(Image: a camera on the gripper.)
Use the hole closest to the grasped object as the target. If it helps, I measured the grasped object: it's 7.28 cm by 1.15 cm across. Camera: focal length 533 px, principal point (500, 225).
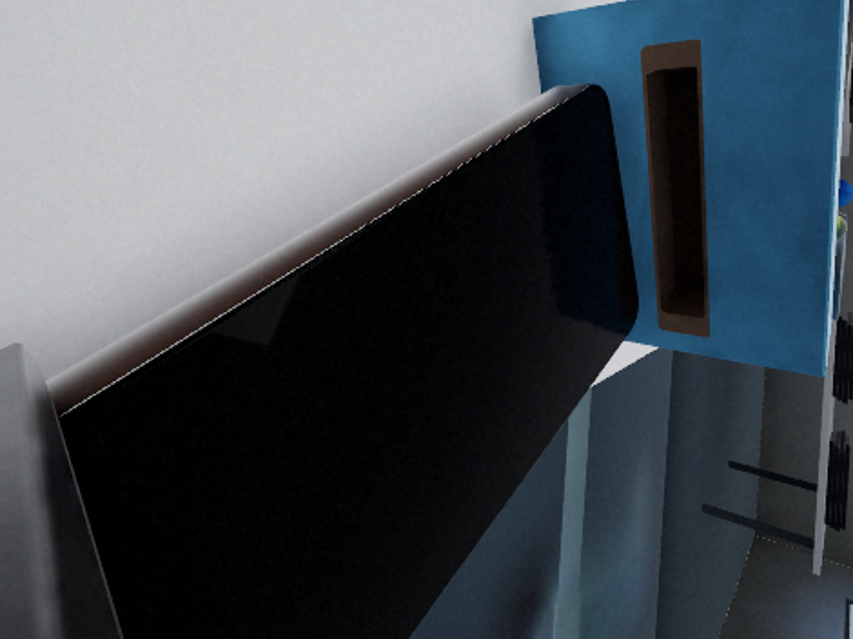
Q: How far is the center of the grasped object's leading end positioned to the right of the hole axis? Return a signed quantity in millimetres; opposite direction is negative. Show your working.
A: Leading end at (607, 207), hole at (677, 201)
Gap along the axis ≈ 16.8 mm
Pushed straight in, it lands at (628, 188)
Its miss has a component of 49.9 px to the left
Scale that way ≈ 3.39 px/mm
Offset = 49.9 / 3.39 = 14.7 mm
Answer: -14.7
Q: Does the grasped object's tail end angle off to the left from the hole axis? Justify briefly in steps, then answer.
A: Leading end at (607, 207)
50 mm back along its center line: (500, 311)
If it were straight, that would be at (514, 286)
The difference has a component of 16.8 px to the left
At about 4.26 px/mm, that's 16.8 / 4.26 = 3.9 mm
Its tail end leans asin(3.9 / 50) = 4° that way, so its leading end points to the right
Answer: yes
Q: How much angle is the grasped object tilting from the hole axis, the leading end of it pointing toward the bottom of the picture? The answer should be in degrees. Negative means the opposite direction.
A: -9
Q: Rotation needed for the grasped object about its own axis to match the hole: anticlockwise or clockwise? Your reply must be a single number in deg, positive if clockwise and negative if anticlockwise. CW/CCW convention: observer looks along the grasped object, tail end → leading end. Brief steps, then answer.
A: Across its leading end, its midline runs from (587, 88) to (623, 304)
Matched to the hole, that would run from (587, 88) to (623, 304)
So it's rolled about 0°
Answer: 0
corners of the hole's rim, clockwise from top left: (645, 71), (696, 65), (705, 318), (661, 312)
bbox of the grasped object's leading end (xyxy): [568, 87, 641, 308]
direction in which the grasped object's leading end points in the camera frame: [0.59, -0.47, 0.65]
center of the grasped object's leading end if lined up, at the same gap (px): (659, 221)
